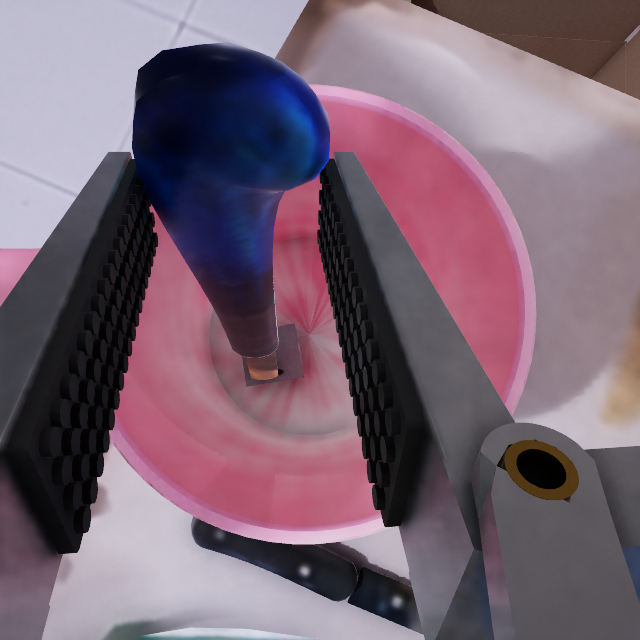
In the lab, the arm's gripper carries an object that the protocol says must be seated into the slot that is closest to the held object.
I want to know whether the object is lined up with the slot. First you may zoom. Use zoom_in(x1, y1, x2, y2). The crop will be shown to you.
zoom_in(230, 340, 330, 440)
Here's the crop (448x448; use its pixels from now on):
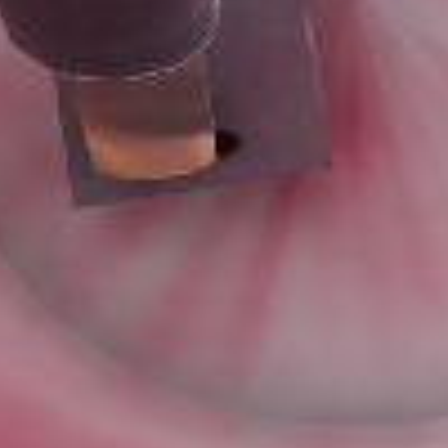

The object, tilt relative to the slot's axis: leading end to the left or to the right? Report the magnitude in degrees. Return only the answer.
1° left

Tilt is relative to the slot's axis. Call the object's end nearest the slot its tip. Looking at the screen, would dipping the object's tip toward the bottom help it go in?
No

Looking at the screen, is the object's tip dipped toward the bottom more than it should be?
Yes

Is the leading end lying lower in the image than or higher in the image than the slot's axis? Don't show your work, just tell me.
lower

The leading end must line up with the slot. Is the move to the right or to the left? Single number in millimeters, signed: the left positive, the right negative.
-1.4

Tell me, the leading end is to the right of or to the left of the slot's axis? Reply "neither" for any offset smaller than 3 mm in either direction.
neither
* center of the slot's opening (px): (177, 145)
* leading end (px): (157, 170)
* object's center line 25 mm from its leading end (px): (143, 104)
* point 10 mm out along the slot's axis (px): (170, 145)
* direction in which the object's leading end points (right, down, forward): [-0.04, 0.36, 0.93]

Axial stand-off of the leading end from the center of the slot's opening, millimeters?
Can't tell exactly when looking along the axis: about 0 to 14 mm. A look from the side would help.
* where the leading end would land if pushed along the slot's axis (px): (165, 169)
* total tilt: 15°
